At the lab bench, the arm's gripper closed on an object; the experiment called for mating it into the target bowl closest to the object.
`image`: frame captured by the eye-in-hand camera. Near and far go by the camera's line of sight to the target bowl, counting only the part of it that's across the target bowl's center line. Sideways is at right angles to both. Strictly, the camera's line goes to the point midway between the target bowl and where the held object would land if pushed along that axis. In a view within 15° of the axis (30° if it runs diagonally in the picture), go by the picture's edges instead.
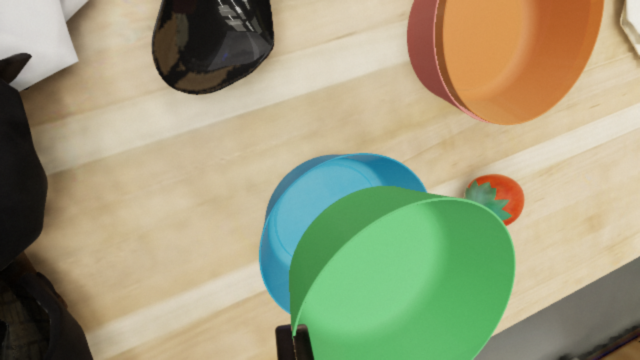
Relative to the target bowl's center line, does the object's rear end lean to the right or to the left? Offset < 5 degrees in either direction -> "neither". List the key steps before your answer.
Leading end at [367, 261]
30 mm back along its center line: [395, 293]
If it were straight, that would be at [393, 292]
The difference has a component of 0.3 px to the right
At about 1.97 px/mm, that's 0.3 / 1.97 = 0.2 mm
Its rear end leans asin(0.2 / 30) = 0° that way
Final answer: neither
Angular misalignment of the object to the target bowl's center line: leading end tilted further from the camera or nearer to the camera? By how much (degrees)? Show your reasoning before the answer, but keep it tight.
If it were straight, the object would be seen about 41° from end-on
It's seen about 44° from end-on
Its rear end leans 44 - 41 = 3° further from the camera, so its leading end points nearer to the camera
Final answer: nearer, 3 degrees
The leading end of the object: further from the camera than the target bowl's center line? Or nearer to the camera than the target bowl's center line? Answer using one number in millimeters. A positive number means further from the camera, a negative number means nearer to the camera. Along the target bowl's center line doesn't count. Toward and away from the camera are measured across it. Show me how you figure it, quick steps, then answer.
Leading end at [367, 261], target bowl at [353, 244]
Gap along the axis ≈ 19.8 mm
Pushed straight in, it lands at [353, 246]
Its miss has a component of 1.3 px further from the camera
Scale that way ≈ 1.27 px/mm
Offset = 1.3 / 1.27 = 1.0 mm
Final answer: 1.0
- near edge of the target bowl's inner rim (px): [297, 180]
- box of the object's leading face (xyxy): [288, 185, 435, 329]
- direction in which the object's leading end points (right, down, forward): [-0.35, -0.33, 0.88]
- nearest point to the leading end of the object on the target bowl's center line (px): [366, 260]
